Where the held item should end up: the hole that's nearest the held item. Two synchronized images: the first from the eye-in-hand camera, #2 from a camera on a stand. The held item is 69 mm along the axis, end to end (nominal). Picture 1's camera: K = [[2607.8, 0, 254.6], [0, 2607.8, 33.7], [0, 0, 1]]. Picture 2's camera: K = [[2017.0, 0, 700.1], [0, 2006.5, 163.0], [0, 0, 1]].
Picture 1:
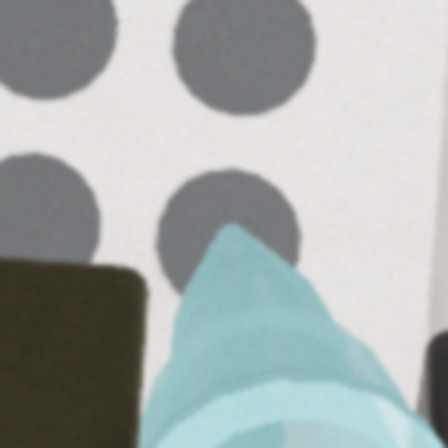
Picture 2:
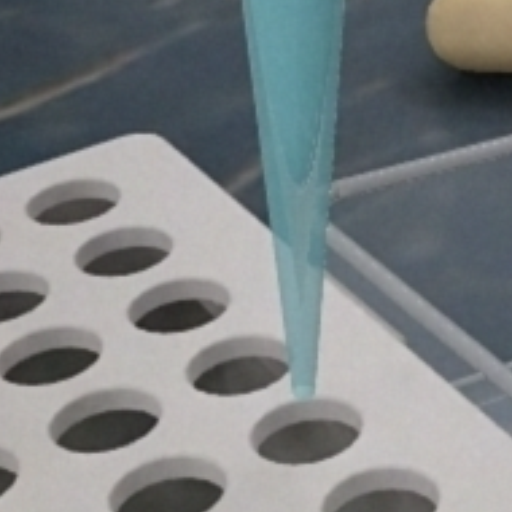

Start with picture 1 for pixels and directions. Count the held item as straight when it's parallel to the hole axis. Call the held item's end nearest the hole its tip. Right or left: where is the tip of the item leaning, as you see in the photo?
left
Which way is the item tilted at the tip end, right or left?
Left
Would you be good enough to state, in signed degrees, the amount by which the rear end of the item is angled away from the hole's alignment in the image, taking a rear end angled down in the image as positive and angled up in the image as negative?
+6°
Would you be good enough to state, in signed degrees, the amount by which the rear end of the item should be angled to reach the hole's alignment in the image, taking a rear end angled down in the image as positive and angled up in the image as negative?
-6°
